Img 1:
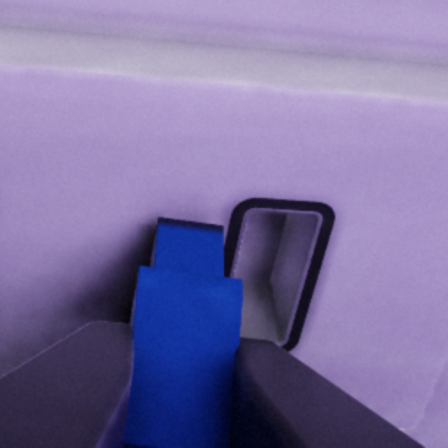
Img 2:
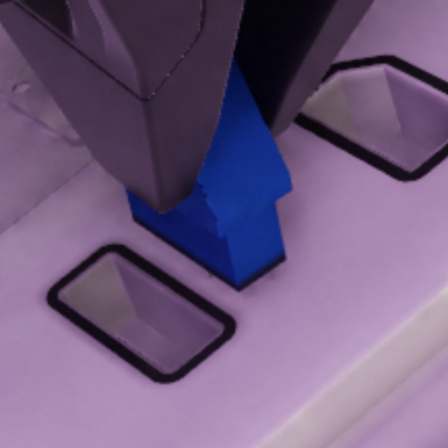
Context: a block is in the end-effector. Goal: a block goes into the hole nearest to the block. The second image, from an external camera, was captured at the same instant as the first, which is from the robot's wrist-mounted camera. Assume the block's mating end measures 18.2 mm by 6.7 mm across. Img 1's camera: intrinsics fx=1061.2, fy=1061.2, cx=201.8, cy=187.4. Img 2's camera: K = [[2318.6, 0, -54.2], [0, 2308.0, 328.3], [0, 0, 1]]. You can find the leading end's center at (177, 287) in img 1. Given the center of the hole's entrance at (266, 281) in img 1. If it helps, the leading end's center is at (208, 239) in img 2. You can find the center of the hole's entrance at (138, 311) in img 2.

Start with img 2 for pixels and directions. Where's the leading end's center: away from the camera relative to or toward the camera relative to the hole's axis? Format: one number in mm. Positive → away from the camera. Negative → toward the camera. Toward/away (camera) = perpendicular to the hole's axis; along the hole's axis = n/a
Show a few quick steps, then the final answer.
Img 2: leading end at (208, 239), hole at (138, 311)
Img 1: leading end at (177, 287), hole at (266, 281)
Let g be the gap along the axis, d the offset away from img 2's camera, and s the offset to the right in img 2
s ≈ 9.8 mm
In img 2 it looks 4.2 mm out along the axis: 0.73 g + 0.68 d - 0.02 s = 4.2
In img 1 it looks -9.4 mm across the axis (right is positive): -0.7 d - 0.72 s = -9.4
Solving: g = 2.9 mm, d = 3.3 mm
So: 3.3
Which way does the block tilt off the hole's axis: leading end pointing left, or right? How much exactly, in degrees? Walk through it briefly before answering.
Leading end at (208, 239)
10 mm back along its center line: (192, 168)
If it were straight, that would be at (183, 173)
The difference has a component of 9.9 px right
At about 9.59 px/mm, that's 9.9 / 9.59 = 1.0 mm
Its rear end leans asin(1.0 / 10) = 6° that way, so its leading end points left
So: left, 6°
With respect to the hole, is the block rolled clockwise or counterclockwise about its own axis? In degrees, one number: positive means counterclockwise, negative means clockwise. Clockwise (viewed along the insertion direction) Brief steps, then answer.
Across its leading end, its midline runs from (184, 255) to (232, 223)
Matched to the hole, that would run from (184, 255) to (232, 223)
So it's rolled about 0°
So: 0
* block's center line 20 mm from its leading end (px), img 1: (171, 435)
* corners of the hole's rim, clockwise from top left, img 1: (249, 211), (319, 215), (282, 344), (218, 341)
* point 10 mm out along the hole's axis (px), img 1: (280, 348)
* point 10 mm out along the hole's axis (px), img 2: (111, 247)
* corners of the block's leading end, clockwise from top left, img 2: (133, 220), (179, 189), (287, 259), (239, 292)
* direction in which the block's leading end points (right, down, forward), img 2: [0.25, 0.72, 0.65]
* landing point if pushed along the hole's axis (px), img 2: (215, 258)
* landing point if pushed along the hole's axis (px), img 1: (175, 269)
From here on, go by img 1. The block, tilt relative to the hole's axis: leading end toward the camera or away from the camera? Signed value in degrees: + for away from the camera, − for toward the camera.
3
